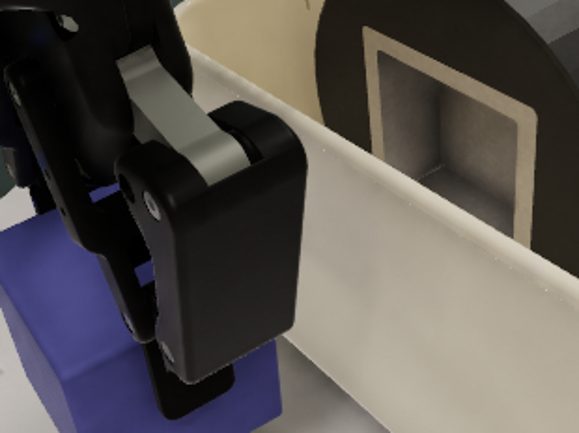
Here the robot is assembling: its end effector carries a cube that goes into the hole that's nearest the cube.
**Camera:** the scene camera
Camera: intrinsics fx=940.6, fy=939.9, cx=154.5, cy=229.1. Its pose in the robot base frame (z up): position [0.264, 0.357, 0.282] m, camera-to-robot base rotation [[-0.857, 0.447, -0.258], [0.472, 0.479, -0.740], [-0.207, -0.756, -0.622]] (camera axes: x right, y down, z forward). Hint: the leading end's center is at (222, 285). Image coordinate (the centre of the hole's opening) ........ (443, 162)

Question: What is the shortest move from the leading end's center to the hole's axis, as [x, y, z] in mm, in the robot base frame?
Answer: [0.0, -2.0, -1.6]
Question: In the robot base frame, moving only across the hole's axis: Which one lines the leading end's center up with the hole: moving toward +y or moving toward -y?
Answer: -y
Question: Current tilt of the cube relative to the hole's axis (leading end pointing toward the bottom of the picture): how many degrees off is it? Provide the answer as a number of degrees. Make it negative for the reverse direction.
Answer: 2
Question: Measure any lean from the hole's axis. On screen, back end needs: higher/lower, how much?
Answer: Lower, 2°
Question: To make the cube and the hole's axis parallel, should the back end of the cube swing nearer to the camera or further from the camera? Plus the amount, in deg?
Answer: further, 1°
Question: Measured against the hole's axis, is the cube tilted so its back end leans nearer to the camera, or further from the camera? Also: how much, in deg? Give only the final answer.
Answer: nearer, 1°
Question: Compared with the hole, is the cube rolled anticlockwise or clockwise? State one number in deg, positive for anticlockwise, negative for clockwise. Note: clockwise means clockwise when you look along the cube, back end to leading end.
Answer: -4
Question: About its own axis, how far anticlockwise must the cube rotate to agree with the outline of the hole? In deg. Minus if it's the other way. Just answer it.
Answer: 4
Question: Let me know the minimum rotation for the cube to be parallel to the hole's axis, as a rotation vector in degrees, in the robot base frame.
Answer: [0, 2, 1]
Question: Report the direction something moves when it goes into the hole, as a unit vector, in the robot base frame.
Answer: [-1.00, 0.00, 0.00]
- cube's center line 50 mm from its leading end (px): (69, 362)
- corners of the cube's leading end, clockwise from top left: (159, 156), (272, 271), (285, 415), (184, 295)
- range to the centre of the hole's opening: 31.5 cm
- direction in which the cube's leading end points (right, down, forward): [0.87, -0.41, 0.27]
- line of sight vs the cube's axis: 72°
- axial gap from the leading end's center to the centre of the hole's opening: 85 mm
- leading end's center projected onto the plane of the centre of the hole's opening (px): (447, 161)
